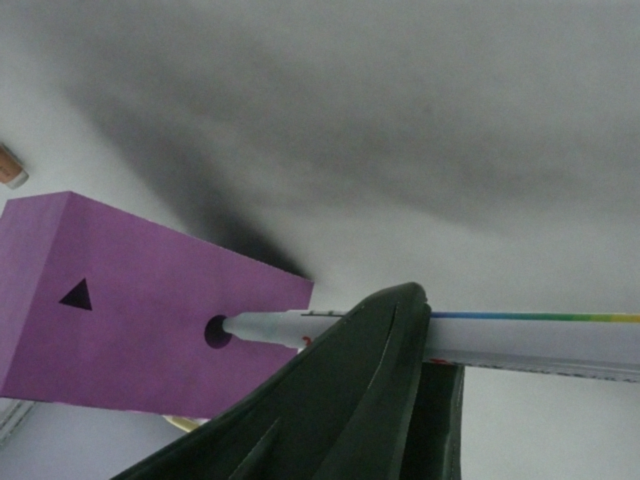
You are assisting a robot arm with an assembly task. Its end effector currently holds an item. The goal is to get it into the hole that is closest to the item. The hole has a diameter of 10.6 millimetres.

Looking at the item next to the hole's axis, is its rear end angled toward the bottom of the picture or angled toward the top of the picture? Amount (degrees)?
5 deg up

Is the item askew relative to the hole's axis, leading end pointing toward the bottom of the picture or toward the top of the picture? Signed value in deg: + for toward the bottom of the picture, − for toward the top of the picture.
5

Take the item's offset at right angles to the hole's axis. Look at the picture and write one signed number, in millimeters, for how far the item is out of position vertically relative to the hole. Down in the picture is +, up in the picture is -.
-2.3 mm
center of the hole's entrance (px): (219, 331)
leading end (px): (221, 324)
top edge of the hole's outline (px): (223, 314)
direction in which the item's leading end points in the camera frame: [-0.70, 0.08, 0.71]

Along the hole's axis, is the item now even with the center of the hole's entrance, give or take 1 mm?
yes
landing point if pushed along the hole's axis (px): (220, 324)
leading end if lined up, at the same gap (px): (219, 331)
